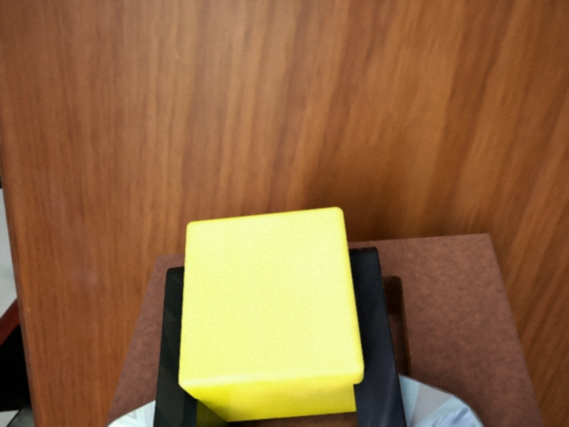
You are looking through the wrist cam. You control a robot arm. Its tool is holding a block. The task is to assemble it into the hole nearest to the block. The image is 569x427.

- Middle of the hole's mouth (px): (334,339)
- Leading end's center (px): (287,343)
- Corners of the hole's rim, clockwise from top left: (272,282), (401,275), (416,412), (258,413)
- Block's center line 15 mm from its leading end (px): (278,318)
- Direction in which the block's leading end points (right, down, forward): [0.11, 0.54, 0.83]
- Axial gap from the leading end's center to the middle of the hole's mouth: 5.0 mm
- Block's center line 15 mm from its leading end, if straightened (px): (272,305)
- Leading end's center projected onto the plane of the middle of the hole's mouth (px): (291,354)
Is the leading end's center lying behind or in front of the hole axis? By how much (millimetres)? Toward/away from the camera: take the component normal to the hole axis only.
0.4 mm in front
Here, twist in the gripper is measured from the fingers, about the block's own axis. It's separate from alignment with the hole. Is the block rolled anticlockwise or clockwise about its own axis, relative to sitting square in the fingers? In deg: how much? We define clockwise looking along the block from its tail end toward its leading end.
0°
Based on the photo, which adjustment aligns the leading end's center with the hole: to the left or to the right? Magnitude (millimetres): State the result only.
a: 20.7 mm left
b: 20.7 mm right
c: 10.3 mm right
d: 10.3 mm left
c
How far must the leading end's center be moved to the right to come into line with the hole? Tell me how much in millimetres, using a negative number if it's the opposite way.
+10.3
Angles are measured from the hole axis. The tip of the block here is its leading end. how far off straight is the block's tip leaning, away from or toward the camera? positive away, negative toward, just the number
+11°
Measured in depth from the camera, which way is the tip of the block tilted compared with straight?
Away from the camera
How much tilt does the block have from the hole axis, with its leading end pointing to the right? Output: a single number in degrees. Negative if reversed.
-2
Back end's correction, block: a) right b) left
b
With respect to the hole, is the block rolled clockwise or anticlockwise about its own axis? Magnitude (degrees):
5° anticlockwise
